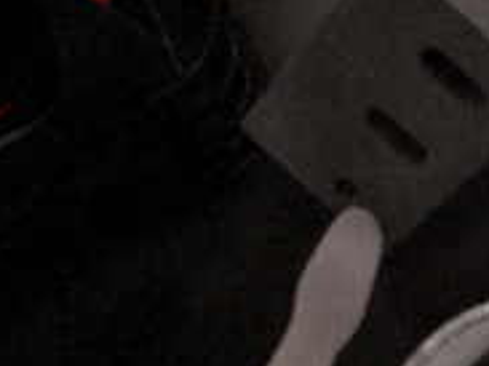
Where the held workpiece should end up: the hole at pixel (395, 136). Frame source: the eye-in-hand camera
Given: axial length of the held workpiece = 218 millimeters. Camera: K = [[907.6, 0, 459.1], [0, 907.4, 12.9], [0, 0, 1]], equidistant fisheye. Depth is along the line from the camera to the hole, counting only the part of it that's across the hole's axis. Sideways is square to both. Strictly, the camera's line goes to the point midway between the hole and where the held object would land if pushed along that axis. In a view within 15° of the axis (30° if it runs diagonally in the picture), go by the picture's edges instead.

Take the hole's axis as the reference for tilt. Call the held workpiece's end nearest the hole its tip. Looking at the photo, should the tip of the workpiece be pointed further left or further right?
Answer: It should be pointed further right.

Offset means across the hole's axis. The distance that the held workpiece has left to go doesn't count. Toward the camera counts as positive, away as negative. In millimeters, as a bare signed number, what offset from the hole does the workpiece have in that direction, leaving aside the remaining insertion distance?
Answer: -17.5

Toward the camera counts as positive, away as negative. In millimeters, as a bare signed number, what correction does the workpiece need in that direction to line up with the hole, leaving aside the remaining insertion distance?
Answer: 17.5

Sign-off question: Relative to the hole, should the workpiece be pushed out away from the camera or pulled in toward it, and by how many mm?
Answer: In toward the camera, 17.5 mm

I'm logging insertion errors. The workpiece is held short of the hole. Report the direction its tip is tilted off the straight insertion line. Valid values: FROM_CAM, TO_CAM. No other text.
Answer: FROM_CAM
